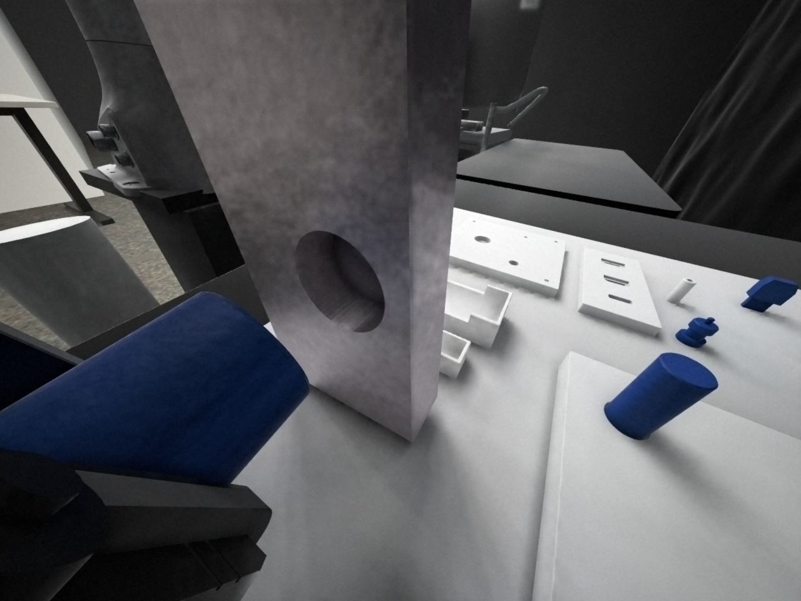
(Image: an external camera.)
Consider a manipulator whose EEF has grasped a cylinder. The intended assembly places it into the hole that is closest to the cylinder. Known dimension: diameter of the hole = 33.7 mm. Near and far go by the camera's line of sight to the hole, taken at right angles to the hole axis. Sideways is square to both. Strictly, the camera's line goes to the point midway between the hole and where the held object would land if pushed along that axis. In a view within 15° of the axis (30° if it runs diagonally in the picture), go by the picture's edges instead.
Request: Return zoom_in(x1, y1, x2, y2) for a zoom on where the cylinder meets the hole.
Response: zoom_in(50, 160, 460, 570)
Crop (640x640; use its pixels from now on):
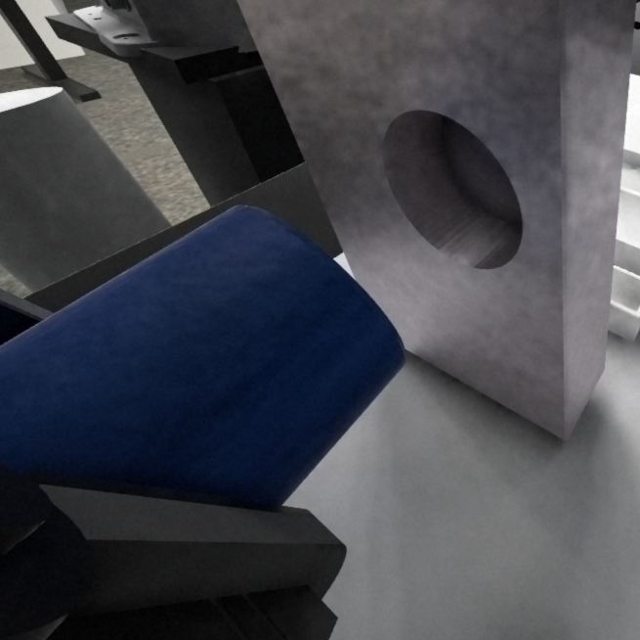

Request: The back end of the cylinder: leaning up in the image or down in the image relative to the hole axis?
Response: Down

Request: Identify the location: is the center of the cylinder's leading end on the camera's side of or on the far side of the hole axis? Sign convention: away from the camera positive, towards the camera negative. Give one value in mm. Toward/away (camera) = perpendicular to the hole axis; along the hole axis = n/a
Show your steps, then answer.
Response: Leading end at (326, 289), hole at (448, 197)
Gap along the axis ≈ 25.7 mm
Pushed straight in, it lands at (443, 205)
Its miss has a component of 9.2 px away from the camera
Scale that way ≈ 3.01 px/mm
Offset = 9.2 / 3.01 = 3.1 mm
So: 3.1

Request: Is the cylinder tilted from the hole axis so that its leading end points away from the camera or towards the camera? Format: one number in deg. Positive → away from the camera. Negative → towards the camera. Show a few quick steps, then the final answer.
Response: If it were straight, the cylinder would be seen about 74° from end-on
It's seen about 79° from end-on
Its back end leans 79 - 74 = 5° away from the camera, so its leading end points towards the camera
So: -5

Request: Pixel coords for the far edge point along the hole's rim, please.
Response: (411, 223)

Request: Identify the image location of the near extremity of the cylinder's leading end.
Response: (351, 273)

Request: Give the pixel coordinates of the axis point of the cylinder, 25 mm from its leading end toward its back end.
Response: (137, 448)

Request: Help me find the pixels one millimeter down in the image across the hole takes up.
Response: 5.4

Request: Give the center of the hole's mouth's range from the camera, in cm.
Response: 7.8 cm

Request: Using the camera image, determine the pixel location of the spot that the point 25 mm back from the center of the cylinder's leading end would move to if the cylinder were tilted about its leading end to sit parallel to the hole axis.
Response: (118, 437)

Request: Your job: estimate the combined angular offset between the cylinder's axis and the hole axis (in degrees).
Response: 7°
